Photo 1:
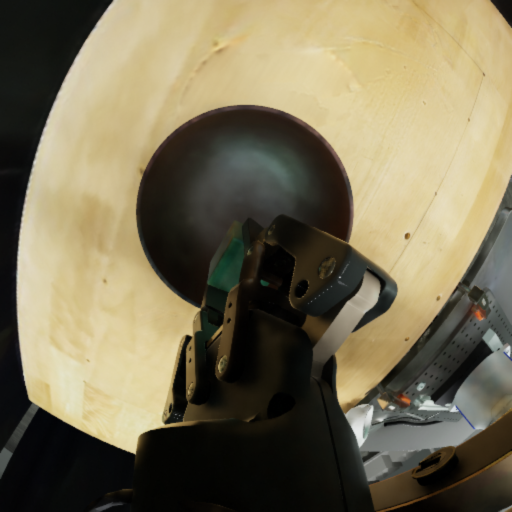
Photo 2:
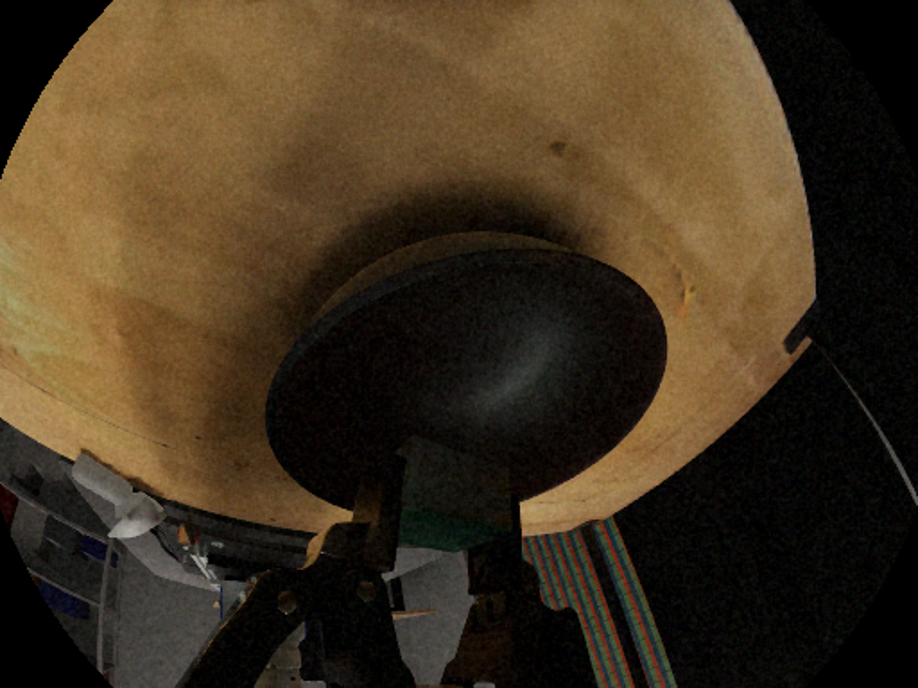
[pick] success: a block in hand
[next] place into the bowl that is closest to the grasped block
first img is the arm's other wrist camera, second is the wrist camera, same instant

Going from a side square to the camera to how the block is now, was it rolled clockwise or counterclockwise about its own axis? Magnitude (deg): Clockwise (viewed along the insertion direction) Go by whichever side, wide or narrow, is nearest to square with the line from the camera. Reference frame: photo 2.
27 degrees clockwise
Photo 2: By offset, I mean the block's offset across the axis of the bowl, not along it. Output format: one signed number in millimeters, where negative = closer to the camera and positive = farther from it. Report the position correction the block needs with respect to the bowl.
5.5
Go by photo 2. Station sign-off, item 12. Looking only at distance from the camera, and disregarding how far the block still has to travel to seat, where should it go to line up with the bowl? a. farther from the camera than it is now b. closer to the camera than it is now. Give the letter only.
a
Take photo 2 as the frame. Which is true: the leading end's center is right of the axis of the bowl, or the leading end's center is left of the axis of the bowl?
Left
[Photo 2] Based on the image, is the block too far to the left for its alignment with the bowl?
Yes
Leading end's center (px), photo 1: (244, 251)
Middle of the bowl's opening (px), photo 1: (246, 220)
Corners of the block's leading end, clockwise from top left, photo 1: (234, 218), (281, 240), (253, 279), (209, 262)
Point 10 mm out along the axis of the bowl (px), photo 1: (246, 223)
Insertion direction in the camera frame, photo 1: [-0.06, -0.34, 0.94]
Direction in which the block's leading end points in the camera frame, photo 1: [-0.07, -0.56, 0.83]
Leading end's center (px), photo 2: (438, 471)
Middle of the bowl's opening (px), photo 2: (484, 446)
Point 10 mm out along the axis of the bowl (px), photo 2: (491, 468)
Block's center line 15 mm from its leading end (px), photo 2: (435, 507)
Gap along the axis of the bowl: 8.7 mm
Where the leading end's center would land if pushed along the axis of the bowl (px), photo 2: (434, 451)
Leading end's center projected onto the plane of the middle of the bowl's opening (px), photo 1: (244, 247)
